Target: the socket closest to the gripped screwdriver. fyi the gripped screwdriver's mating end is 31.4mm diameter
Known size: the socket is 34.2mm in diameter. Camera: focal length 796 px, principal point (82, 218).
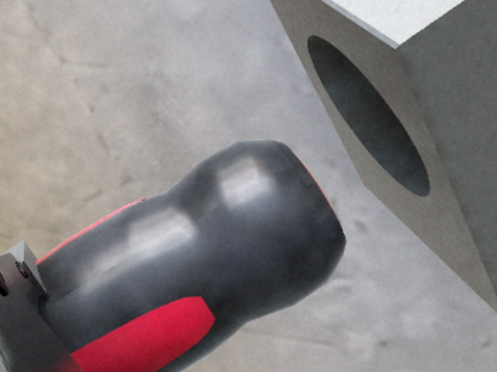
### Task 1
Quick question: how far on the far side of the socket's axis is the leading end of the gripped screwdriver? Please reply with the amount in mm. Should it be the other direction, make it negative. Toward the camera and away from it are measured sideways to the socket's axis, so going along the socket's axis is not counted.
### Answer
+3.3

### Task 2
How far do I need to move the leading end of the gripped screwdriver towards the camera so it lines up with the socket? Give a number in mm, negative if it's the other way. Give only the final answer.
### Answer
+3.3

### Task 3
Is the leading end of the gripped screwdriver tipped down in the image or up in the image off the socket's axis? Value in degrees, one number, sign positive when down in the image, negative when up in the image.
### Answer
+3
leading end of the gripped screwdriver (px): (317, 189)
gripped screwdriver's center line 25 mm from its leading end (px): (197, 261)
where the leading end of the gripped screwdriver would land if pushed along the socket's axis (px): (382, 145)
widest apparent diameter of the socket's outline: 198 px
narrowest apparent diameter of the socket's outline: 44 px
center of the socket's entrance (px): (366, 117)
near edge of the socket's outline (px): (385, 101)
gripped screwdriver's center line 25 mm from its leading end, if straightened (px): (201, 267)

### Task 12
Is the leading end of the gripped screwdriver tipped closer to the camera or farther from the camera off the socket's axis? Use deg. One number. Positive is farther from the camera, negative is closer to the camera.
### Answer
+1

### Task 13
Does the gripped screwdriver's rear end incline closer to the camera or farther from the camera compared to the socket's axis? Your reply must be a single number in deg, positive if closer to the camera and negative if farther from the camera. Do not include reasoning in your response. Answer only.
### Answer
+1
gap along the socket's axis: 13.7 mm
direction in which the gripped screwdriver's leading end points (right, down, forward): [0.84, -0.52, -0.12]

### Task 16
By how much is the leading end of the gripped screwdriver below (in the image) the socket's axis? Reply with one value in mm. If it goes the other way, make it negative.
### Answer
+5.7
